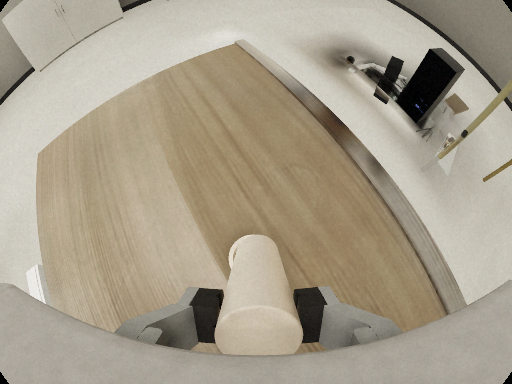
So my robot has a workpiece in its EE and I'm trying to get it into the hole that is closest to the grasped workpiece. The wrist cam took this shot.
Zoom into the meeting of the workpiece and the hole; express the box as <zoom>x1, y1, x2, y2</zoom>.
<zoom>170, 94, 460, 384</zoom>
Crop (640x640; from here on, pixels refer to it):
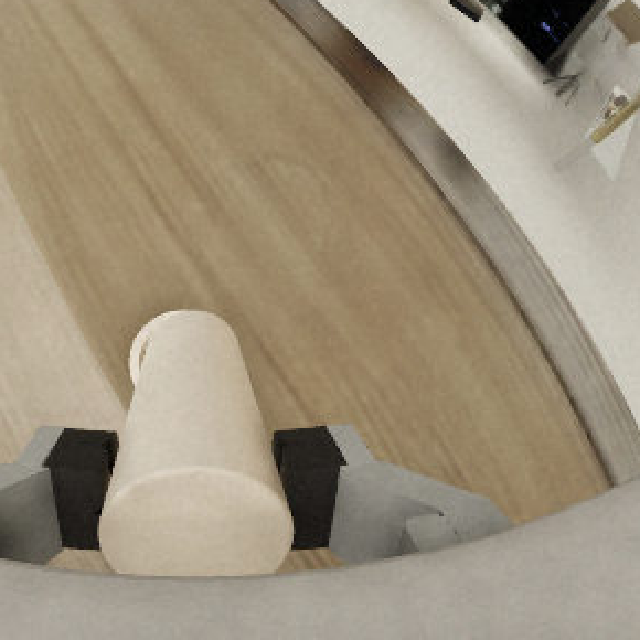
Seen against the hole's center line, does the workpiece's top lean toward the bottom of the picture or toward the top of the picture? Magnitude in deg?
25° down
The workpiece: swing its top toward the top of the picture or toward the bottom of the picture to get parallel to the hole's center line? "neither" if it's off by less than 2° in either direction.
Up
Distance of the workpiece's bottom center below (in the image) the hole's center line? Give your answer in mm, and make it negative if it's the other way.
-0.8
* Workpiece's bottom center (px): (192, 353)
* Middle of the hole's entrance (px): (182, 362)
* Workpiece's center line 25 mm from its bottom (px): (192, 385)
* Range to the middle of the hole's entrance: 18.1 cm
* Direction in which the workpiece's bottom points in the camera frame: [0.01, -0.06, 1.00]
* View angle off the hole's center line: 4°
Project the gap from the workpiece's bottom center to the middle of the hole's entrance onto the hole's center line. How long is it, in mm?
Unclear from nearly end-on: about 11 to 30 mm. A look from the side would settle it.
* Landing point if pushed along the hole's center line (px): (192, 360)
